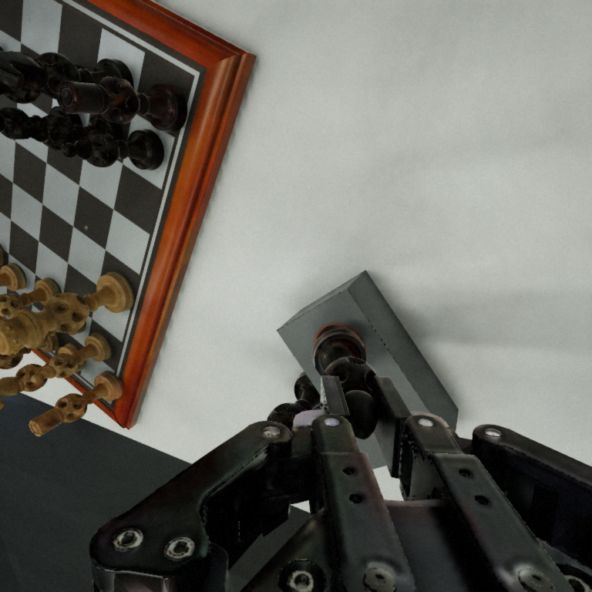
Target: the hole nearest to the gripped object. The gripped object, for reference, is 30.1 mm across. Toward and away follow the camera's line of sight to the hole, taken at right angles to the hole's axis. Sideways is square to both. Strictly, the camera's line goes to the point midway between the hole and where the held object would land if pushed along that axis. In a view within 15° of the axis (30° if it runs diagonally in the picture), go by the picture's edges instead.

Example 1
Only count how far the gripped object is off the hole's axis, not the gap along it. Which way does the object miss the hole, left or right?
right
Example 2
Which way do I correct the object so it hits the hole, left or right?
left
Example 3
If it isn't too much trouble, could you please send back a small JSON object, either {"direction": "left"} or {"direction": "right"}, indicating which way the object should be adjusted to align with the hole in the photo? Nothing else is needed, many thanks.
{"direction": "left"}
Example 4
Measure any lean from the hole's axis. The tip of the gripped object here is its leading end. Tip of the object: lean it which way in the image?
Right
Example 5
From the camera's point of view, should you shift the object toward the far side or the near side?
The far side
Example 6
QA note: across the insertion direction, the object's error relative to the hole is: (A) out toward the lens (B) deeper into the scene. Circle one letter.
A
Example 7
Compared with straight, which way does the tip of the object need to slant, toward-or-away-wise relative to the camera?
Toward the camera
